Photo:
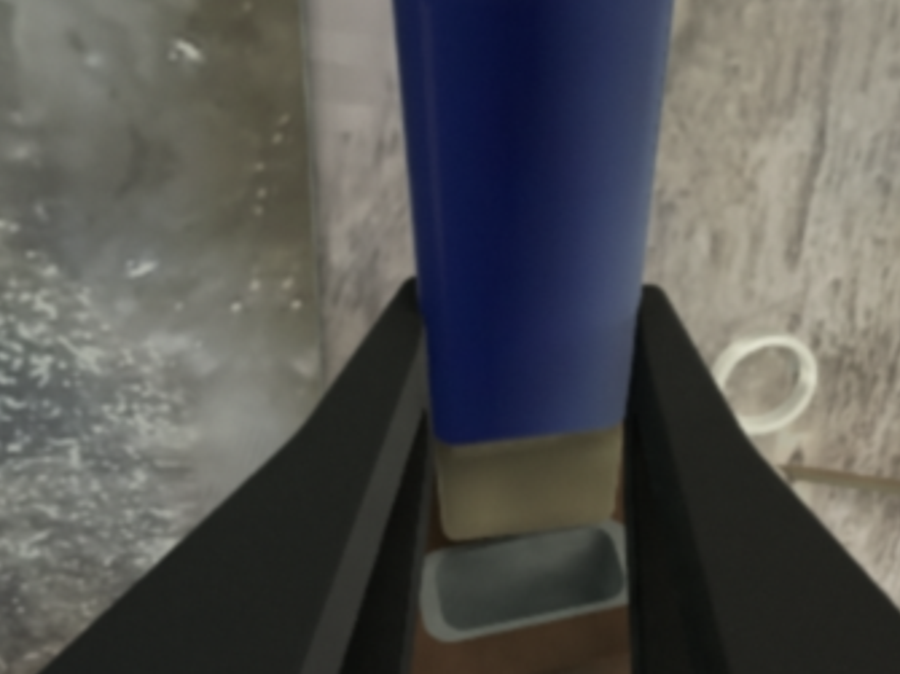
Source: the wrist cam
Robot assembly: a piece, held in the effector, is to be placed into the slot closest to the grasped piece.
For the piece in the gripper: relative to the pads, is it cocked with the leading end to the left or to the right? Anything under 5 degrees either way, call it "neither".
neither
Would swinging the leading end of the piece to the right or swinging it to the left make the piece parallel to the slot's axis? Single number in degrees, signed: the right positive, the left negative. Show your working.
Leading end at (525, 504)
50 mm back along its center line: (536, 210)
If it were straight, that would be at (531, 214)
The difference has a component of 4.8 px to the right
At about 9.75 px/mm, that's 4.8 / 9.75 = 0.5 mm
Its rear end leans asin(0.5 / 50) = 1° that way, so its leading end points to the left
=> +1
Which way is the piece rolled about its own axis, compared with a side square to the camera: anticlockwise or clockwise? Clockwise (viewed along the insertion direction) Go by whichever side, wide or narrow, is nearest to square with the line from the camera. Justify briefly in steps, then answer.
Across its leading end, its midline runs from (441, 515) to (607, 494)
Square to the camera, that would run from (440, 502) to (609, 507)
So it's rolled about 11° anticlockwise
=> Anticlockwise
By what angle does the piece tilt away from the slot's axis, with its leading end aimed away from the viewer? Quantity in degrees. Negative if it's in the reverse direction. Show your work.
If it were straight, the piece would be seen about 36° from end-on
It's seen about 37° from end-on
Its rear end leans 37 - 36 = 1° away from the viewer, so its leading end points toward the viewer
=> -1
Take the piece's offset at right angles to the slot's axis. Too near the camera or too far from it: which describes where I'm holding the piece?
Too far from it.
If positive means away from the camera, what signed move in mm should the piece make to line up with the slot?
-7.8 mm
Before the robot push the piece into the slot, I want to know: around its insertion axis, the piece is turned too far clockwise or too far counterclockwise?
Too far clockwise
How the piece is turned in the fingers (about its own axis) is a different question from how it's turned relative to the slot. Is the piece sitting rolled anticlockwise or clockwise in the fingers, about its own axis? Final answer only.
Anticlockwise
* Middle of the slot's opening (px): (530, 576)
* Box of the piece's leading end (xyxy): [440, 469, 610, 546]
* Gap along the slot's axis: 5.6 mm
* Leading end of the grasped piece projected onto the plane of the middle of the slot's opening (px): (525, 528)
